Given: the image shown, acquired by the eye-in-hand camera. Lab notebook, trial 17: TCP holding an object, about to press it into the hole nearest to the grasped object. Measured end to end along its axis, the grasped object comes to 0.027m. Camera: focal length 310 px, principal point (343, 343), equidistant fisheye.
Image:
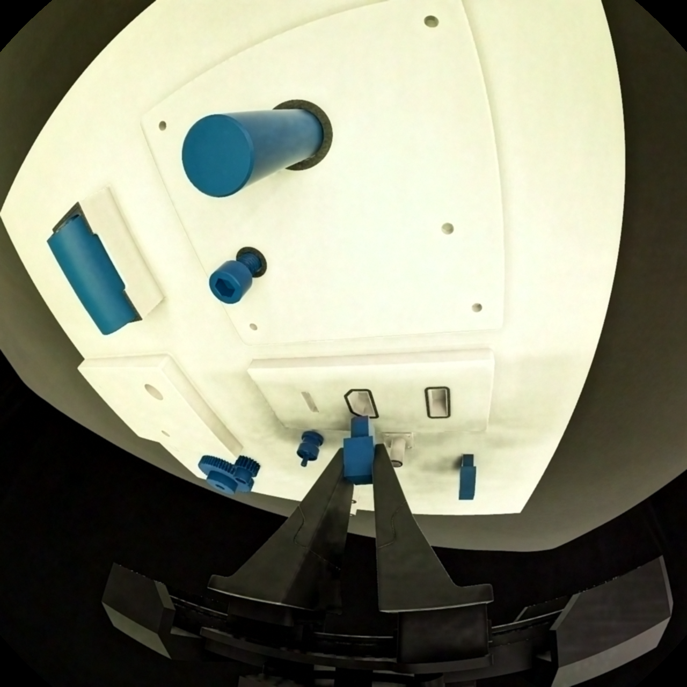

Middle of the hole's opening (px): (361, 404)
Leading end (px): (362, 423)
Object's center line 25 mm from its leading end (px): (364, 476)
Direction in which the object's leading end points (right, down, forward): [0.00, -0.80, 0.60]
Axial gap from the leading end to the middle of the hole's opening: 12 mm
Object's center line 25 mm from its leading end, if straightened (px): (351, 471)
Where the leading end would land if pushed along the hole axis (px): (367, 402)
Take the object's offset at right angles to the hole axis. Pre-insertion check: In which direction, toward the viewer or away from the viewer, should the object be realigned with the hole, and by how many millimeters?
Away from the viewer, 3 mm
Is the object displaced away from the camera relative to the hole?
No
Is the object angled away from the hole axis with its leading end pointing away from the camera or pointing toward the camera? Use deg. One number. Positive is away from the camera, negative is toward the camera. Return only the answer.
-11
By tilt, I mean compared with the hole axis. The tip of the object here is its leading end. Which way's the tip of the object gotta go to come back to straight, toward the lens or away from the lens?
Away
